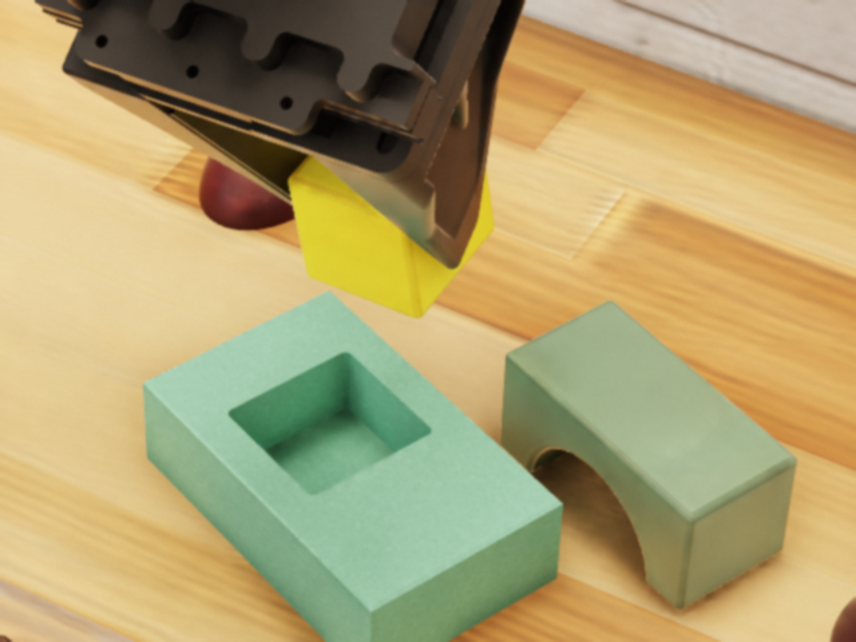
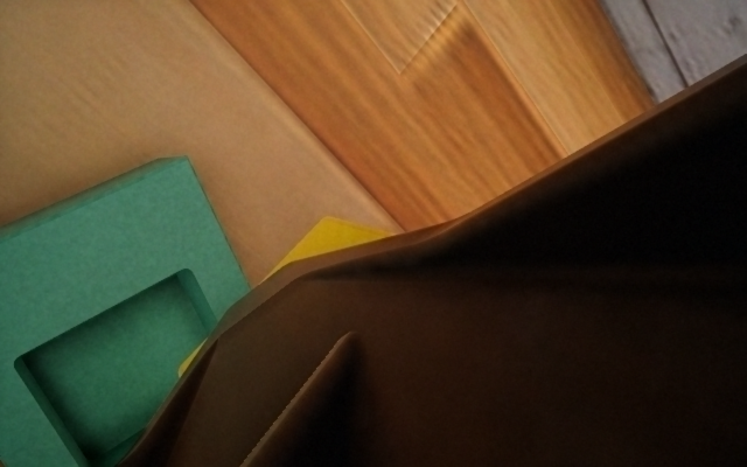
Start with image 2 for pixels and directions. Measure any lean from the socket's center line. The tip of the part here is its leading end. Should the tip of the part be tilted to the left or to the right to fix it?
The tip should be tilted to the left.
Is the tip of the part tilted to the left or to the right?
The tip is tilted to the right.
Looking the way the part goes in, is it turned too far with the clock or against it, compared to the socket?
Against it
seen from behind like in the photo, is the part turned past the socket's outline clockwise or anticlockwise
anticlockwise
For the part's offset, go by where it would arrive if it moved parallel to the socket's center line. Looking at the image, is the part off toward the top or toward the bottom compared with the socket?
It's off toward the top of the image.
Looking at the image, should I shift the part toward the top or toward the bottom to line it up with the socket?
Shift it toward the bottom of the image.
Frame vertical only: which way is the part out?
Toward the top
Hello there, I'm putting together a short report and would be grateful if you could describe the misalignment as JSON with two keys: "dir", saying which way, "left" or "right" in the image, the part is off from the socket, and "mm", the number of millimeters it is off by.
{"dir": "right", "mm": 17.6}
